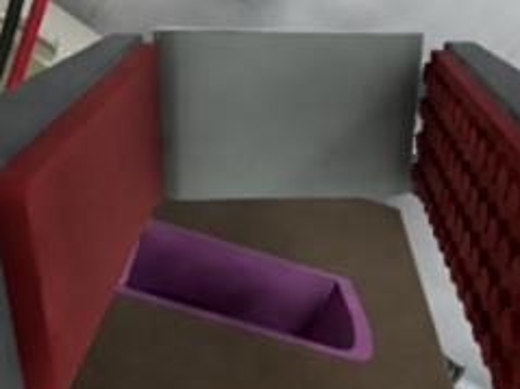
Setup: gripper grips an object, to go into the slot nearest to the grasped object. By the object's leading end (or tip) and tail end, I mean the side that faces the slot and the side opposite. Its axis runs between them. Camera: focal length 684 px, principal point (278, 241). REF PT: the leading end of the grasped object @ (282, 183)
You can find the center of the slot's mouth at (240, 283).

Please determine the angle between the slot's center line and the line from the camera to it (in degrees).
55.9 degrees

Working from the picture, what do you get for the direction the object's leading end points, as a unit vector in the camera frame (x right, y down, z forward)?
[-0.02, 0.93, 0.36]

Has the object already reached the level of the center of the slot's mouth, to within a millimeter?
no

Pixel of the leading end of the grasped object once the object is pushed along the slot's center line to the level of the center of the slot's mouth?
(240, 284)

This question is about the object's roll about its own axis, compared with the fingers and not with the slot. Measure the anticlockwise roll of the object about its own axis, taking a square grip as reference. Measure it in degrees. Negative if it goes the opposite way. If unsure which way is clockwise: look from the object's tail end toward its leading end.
9.2

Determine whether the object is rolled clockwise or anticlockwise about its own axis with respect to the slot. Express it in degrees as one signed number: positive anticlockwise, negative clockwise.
5.8

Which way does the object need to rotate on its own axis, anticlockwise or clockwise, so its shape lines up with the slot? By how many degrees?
clockwise, 5.8 degrees

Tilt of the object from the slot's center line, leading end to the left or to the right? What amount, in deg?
right, 20.5 degrees

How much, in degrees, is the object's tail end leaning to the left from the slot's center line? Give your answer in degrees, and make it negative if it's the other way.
20.5

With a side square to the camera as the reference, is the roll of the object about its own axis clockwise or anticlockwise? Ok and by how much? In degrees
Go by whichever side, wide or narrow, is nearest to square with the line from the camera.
anticlockwise, 8.3 degrees

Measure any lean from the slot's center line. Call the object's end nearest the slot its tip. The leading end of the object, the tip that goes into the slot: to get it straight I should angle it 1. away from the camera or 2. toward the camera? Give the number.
1

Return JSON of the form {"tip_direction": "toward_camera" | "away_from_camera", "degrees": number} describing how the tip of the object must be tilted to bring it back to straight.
{"tip_direction": "away_from_camera", "degrees": 7.7}
